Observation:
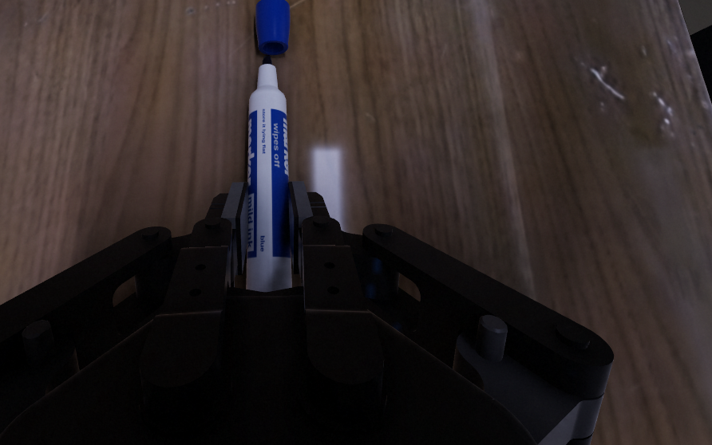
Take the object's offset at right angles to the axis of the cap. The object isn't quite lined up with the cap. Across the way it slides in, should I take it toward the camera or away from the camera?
toward
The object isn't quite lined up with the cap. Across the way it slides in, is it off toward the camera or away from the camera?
away
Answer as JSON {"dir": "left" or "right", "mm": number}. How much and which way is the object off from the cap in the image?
{"dir": "left", "mm": 3.7}
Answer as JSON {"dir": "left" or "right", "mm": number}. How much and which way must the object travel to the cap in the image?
{"dir": "right", "mm": 3.7}
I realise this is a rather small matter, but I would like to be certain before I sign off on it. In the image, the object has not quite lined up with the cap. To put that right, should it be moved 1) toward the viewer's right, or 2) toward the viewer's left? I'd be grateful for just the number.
1
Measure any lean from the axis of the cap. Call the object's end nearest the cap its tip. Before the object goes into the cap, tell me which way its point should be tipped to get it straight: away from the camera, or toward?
Toward
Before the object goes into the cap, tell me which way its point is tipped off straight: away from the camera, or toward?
Away
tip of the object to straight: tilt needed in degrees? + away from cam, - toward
-7°
